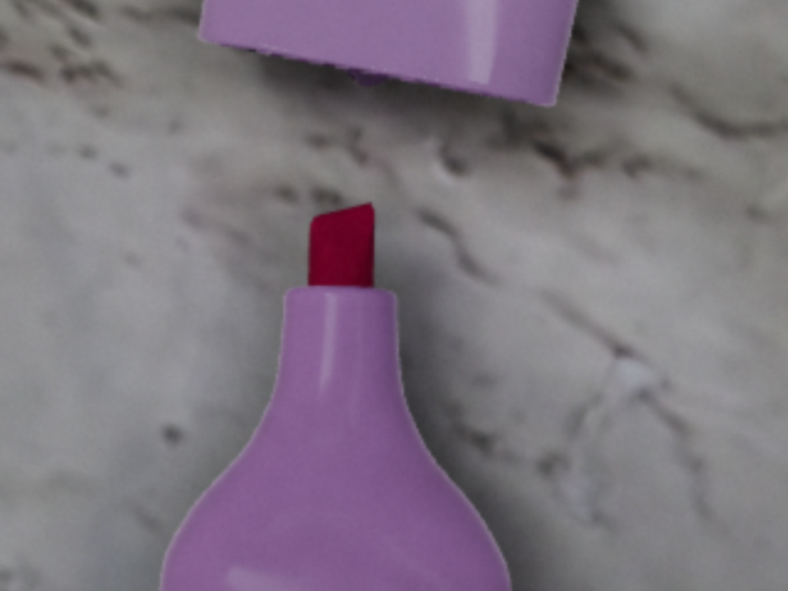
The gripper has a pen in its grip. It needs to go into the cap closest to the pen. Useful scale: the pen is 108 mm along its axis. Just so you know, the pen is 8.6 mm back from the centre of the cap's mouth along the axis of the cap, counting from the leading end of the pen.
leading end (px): (342, 201)
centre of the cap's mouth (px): (374, 73)
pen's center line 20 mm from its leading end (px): (336, 519)
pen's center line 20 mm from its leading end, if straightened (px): (285, 503)
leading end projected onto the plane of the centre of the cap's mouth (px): (367, 71)
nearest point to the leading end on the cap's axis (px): (350, 200)
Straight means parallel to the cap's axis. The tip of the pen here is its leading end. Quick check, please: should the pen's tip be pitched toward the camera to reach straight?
Yes
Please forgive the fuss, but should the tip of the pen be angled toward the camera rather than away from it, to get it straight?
Yes
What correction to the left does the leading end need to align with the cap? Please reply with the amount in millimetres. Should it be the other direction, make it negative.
-0.5
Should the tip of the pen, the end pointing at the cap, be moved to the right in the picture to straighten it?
Yes
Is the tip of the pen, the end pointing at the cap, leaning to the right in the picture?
No
